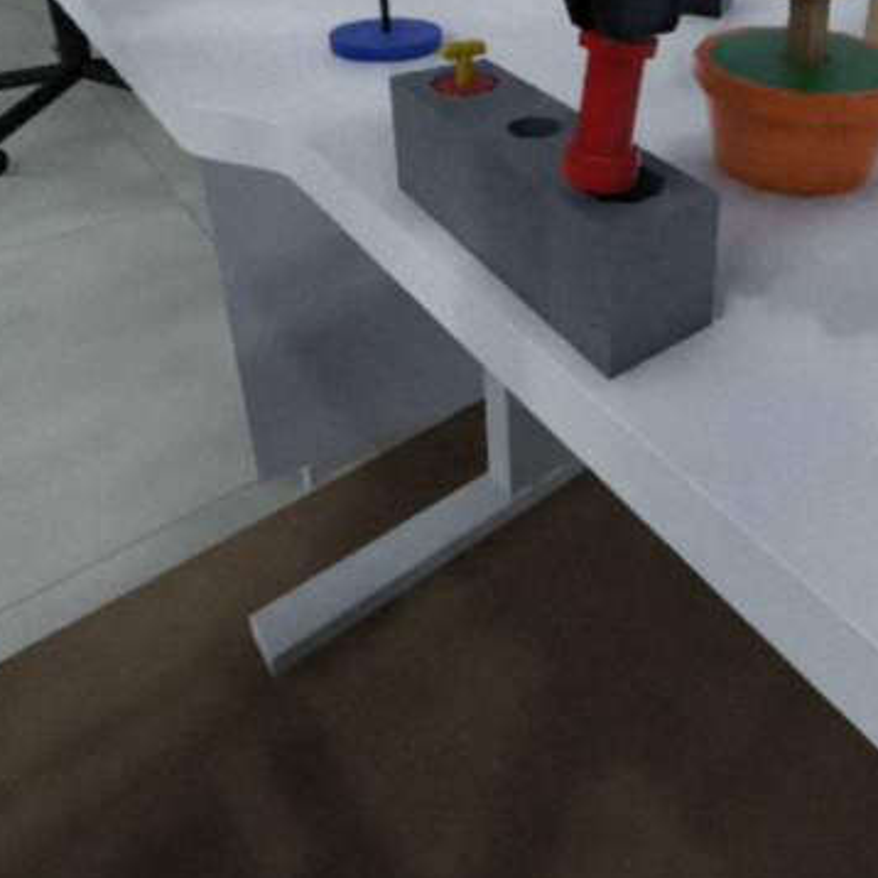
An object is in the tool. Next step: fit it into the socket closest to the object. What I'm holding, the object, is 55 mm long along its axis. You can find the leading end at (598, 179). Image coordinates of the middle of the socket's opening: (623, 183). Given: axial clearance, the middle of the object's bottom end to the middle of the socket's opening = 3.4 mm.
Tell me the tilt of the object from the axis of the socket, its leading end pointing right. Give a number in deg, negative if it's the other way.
-7
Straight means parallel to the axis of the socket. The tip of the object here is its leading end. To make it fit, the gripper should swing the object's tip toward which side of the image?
Right
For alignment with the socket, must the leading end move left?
no
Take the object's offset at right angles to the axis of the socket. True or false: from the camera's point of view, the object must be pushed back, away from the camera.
True
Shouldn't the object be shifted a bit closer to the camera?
No
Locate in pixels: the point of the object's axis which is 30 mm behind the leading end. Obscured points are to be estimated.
(614, 71)
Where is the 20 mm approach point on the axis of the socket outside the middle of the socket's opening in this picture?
(625, 116)
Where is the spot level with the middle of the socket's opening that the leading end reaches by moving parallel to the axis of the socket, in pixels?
(598, 190)
